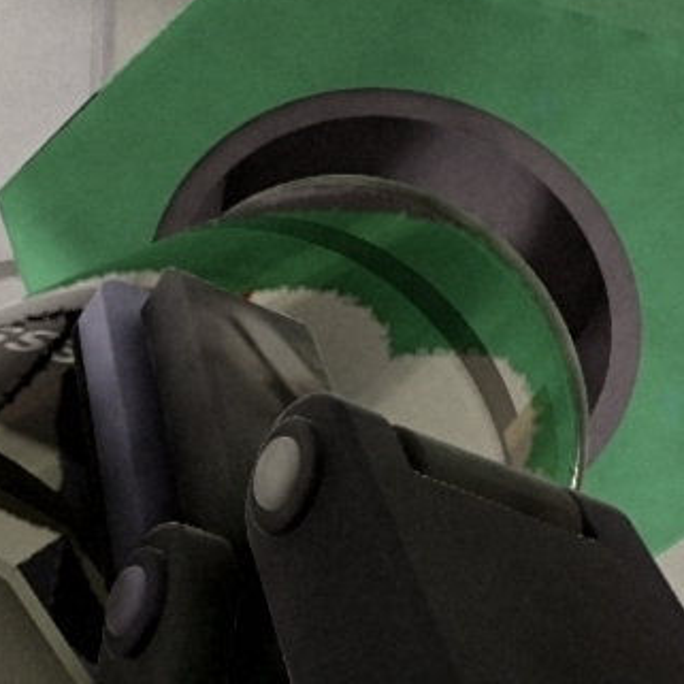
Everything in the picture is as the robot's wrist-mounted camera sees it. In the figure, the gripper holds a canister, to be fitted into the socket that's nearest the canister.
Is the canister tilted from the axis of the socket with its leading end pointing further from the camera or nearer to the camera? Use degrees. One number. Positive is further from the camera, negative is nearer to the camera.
8.4
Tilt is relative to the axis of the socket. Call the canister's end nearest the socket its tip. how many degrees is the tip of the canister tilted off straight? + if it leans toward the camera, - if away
-8.4°
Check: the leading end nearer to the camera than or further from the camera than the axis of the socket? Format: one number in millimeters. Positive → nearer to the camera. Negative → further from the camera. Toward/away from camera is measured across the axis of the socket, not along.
0
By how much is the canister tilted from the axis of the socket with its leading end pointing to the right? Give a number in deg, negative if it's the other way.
14.1
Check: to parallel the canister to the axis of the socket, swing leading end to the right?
No
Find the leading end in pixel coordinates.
(358, 404)
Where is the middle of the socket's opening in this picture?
(385, 325)
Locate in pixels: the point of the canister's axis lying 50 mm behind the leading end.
(227, 513)
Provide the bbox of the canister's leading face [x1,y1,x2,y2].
[152, 175, 589, 630]
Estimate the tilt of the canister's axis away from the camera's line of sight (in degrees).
26.3 degrees
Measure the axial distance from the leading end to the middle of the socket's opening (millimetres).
27 mm
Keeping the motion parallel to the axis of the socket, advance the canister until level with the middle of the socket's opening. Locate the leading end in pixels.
(381, 326)
